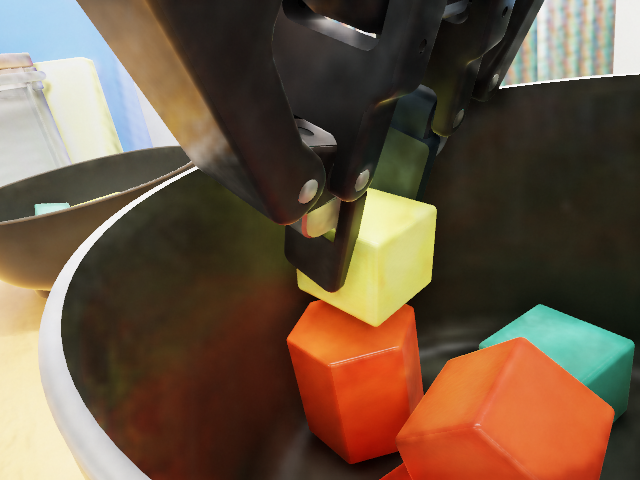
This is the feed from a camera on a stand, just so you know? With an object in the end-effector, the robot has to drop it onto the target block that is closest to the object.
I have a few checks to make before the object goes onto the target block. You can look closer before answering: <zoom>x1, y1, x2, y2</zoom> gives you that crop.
<zoom>200, 110, 490, 400</zoom>
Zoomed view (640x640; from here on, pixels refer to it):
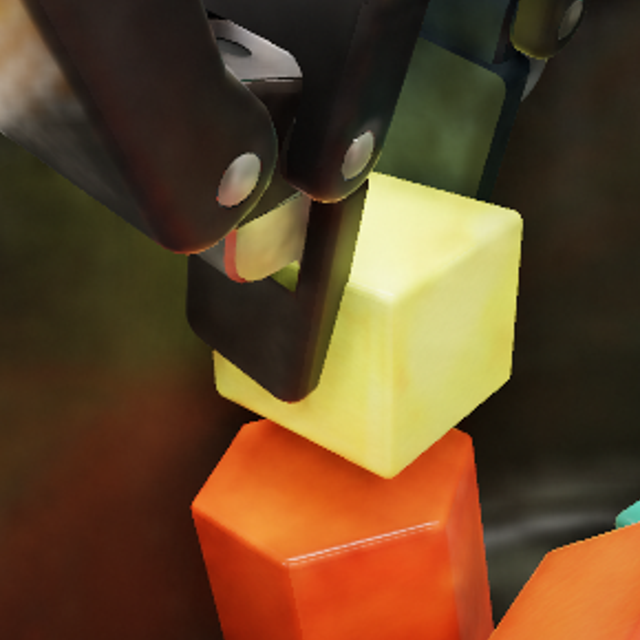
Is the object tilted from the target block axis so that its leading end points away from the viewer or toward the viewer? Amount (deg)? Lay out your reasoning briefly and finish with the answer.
Leading end at (362, 388)
20 mm back along its center line: (362, 270)
If it were straight, that would be at (343, 267)
The difference has a component of 5.0 px toward the viewer
At about 2.81 px/mm, that's 5.0 / 2.81 = 1.8 mm
Its upper end leans asin(1.8 / 20) = 5° that way, so its leading end points away from the viewer
Answer: Away, 5°
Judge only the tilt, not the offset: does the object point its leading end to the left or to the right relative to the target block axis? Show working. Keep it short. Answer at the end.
Leading end at (362, 388)
20 mm back along its center line: (362, 270)
If it were straight, that would be at (343, 267)
The difference has a component of 17.7 px to the right
At about 7.11 px/mm, that's 17.7 / 7.11 = 2.5 mm
Its upper end leans asin(2.5 / 20) = 7° that way, so its leading end points to the left
Answer: Left
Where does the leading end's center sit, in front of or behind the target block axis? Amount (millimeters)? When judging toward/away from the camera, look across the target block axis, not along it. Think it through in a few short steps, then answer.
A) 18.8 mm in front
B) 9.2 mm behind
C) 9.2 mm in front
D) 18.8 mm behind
Leading end at (362, 388), target block at (332, 467)
Gap along the axis ≈ 6.8 mm
Pushed straight on, it lands at (368, 426)
Its miss has a component of 34.3 px away from the viewer
Scale that way ≈ 3.74 px/mm
Offset = 34.3 / 3.74 = 9.2 mm
Answer: B
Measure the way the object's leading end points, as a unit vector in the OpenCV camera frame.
[0.05, 0.87, 0.48]
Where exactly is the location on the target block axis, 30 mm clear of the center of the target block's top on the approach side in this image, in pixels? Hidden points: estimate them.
(298, 280)
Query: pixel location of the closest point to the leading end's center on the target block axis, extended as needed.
(324, 427)
